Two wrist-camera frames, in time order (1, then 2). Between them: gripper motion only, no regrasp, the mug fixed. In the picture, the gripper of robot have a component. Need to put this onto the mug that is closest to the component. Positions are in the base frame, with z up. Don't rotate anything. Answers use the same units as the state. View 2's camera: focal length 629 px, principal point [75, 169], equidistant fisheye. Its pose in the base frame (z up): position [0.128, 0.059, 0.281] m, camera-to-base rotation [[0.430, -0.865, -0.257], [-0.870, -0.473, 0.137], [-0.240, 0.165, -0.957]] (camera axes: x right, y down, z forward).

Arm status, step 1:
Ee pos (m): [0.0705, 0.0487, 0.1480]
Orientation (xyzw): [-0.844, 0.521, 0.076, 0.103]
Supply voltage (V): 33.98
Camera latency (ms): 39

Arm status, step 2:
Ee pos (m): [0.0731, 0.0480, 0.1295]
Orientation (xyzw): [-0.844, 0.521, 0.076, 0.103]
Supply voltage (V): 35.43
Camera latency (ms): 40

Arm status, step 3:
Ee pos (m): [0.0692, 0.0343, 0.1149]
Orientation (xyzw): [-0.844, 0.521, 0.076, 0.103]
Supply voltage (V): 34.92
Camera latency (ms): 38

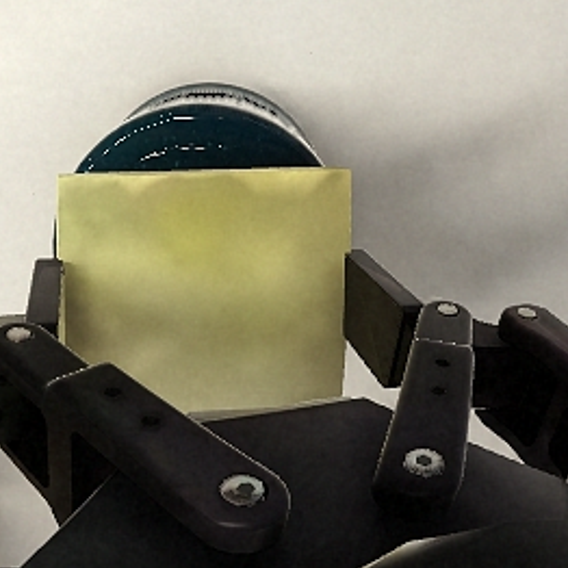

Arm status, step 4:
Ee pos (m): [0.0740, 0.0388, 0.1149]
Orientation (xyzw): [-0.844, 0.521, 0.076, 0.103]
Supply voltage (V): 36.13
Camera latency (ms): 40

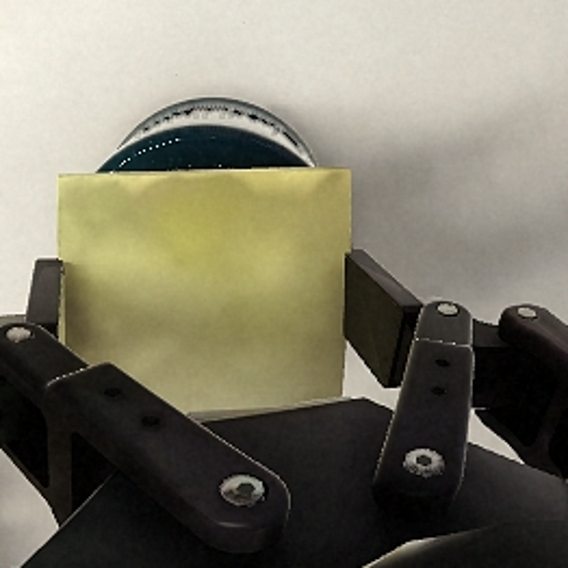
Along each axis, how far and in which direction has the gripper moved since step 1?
[0.0035, -0.0099, -0.0331]

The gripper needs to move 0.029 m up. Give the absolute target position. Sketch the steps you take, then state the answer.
Now at [0.0740, 0.0388, 0.1149]
Move by [0.0000, 0.0000, 0.0290]
x: 0.0740 + 0.0000 = 0.0740
y: 0.0388 + 0.0000 = 0.0388
z: 0.1149 + 0.0290 = 0.1439
Answer: [0.0740, 0.0388, 0.1439]
